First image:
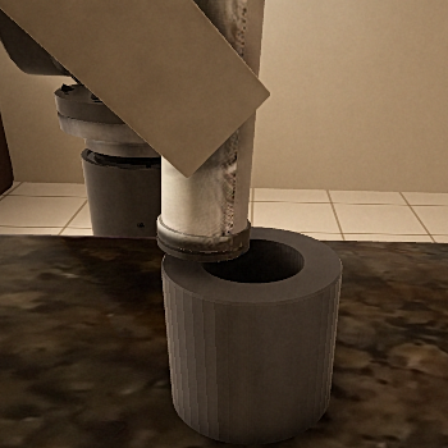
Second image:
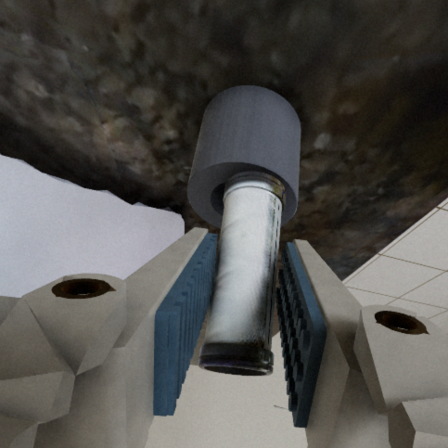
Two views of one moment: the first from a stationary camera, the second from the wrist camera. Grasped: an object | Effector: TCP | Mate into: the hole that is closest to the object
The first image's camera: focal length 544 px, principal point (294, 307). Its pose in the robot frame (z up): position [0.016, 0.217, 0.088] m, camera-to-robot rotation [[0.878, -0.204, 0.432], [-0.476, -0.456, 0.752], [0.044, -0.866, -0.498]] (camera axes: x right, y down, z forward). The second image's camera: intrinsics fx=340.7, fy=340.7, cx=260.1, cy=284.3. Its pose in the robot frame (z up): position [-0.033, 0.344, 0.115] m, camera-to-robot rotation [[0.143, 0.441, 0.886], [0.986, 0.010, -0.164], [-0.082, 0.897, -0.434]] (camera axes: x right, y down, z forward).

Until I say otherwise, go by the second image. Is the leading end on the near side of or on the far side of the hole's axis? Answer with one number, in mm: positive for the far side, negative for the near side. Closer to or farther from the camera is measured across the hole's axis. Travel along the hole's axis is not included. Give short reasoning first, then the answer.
The second image: leading end at (255, 190), hole at (242, 203)
The first image: leading end at (204, 244), hole at (253, 259)
Let g be the gap along the axis, d the offset away from the second image's camera, and s the offset to the right in the second image
s ≈ 4.0 mm
In the second image it looks -4.6 mm out along the axis: 0.78 g + 0.63 d - 0.01 s = -4.6
In the first image it looks -10.8 mm across the axis (right is positive): 0.98 d - 0.18 s = -10.8
Solving: g = 2.5 mm, d = -10.3 mm
=> -10.3
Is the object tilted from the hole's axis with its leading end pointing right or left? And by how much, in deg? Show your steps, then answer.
Leading end at (255, 190)
50 mm back along its center line: (239, 339)
If it were straight, that would be at (239, 336)
The difference has a component of 1.2 px right
At about 3.68 px/mm, that's 1.2 / 3.68 = 0.3 mm
Its rear end leans asin(0.3 / 50) = 0° that way
=> 0 deg
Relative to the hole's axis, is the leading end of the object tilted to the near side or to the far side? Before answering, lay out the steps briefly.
If it were straight, the object would be seen about 49° from end-on
It's seen about 53° from end-on
Its rear end leans 53 - 49 = 4° to the far side, so its leading end points to the near side
=> Near side
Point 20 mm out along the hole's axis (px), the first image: (253, 170)
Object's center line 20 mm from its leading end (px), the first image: (207, 153)
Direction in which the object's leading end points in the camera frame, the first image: [-0.11, 0.87, 0.47]
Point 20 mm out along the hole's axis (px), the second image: (235, 250)
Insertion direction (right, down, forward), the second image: [0.08, -0.90, 0.43]
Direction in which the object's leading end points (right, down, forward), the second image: [0.08, -0.93, 0.37]
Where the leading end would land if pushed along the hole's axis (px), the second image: (256, 185)
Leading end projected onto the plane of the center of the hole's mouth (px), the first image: (204, 254)
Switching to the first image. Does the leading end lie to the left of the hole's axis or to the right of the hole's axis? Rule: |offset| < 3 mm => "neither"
Left
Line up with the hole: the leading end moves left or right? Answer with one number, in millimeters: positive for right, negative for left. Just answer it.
10.7
